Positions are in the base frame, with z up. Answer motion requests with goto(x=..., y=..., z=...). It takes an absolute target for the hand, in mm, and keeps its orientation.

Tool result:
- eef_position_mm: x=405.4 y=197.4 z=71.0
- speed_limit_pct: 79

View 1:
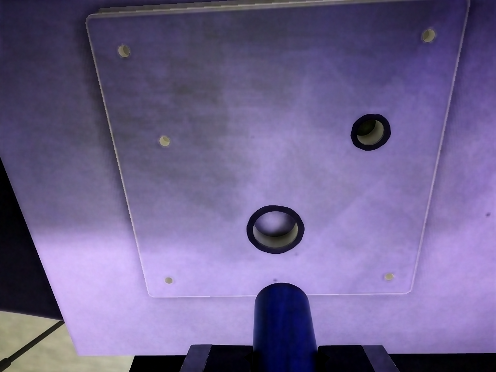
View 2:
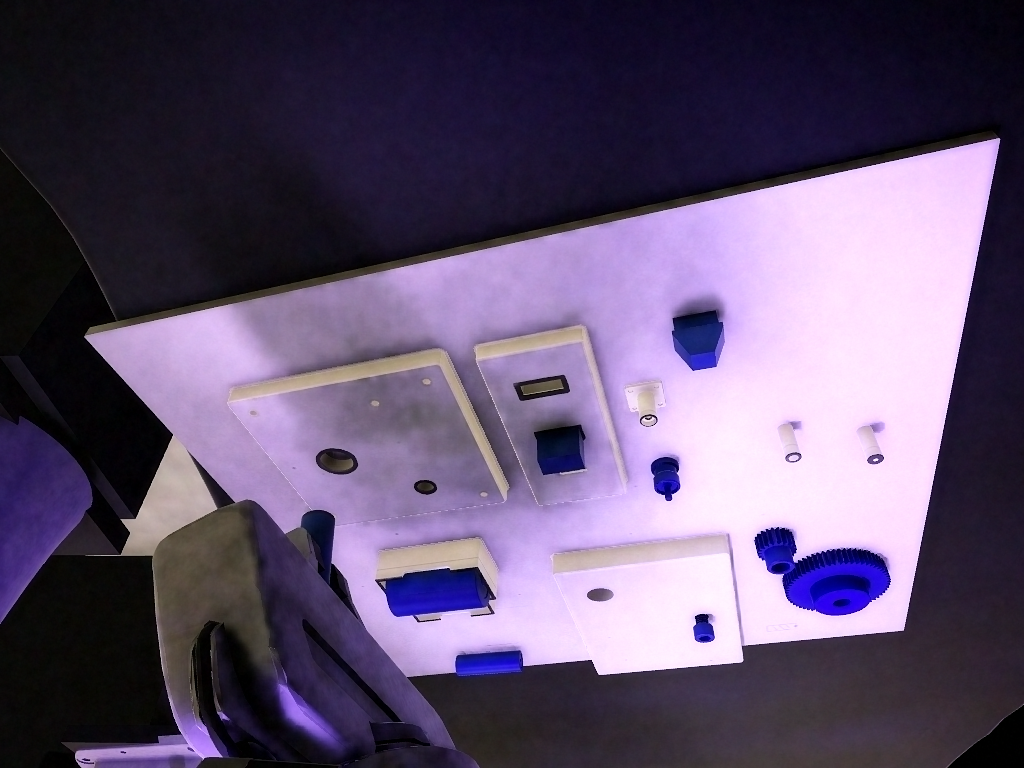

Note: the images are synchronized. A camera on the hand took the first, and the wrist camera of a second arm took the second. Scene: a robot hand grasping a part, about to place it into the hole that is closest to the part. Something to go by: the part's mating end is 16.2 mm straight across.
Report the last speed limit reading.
79%
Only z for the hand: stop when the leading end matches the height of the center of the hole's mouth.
goto(x=405.4, y=197.4, z=36.1)
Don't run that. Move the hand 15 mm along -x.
goto(x=390.4, y=197.4, z=71.0)
